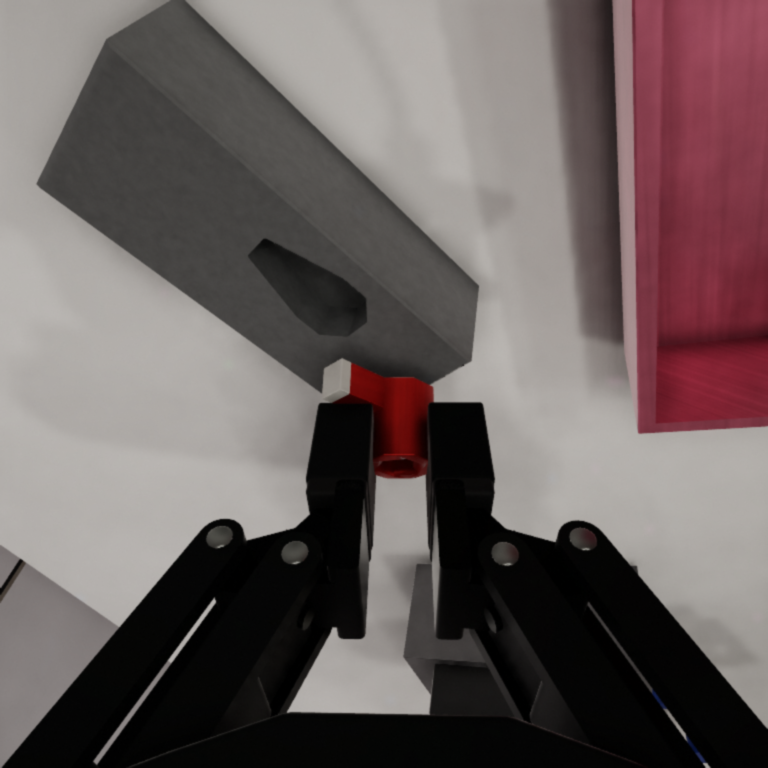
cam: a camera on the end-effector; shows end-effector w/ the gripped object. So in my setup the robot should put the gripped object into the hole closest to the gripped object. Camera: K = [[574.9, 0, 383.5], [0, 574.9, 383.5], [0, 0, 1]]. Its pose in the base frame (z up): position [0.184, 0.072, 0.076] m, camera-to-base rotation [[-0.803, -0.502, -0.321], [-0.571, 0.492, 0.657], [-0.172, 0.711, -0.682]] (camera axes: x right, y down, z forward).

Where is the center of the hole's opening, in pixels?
[308, 290]
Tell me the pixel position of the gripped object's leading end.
[380, 383]
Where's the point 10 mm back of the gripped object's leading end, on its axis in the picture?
[379, 436]
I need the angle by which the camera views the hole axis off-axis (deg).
41
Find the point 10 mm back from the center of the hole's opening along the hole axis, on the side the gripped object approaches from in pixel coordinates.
[292, 326]
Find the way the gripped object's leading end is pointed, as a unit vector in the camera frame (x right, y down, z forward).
[0.01, -0.89, 0.46]
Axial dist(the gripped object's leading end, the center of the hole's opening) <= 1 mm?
No
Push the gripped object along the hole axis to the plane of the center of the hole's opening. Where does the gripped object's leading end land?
[388, 348]
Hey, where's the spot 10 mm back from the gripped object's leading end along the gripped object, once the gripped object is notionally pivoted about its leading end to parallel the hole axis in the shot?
[369, 426]
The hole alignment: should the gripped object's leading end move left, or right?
Left
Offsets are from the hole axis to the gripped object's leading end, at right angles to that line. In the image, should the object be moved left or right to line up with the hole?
Left
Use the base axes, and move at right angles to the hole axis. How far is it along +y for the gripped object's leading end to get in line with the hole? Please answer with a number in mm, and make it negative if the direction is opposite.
-1
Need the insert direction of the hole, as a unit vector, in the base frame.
[0.00, 0.00, -1.00]
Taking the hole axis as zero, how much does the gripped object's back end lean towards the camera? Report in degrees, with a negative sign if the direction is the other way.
-13
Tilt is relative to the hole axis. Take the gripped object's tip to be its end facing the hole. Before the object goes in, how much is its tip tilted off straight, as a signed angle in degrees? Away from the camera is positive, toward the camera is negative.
-13°
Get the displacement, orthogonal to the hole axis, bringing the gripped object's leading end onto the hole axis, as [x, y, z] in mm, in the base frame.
[18.4, -1.2, 0.0]
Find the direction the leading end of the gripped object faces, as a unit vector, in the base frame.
[0.28, -0.14, -0.95]
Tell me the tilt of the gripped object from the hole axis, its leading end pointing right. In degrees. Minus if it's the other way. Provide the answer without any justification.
-13
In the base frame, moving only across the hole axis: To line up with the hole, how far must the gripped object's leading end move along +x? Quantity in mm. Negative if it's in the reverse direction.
18
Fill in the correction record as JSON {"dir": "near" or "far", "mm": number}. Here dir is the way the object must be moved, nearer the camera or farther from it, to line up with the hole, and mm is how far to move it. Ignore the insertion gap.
{"dir": "near", "mm": 7}
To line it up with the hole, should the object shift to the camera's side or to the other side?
the camera's side
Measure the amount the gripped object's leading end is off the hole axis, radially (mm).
18
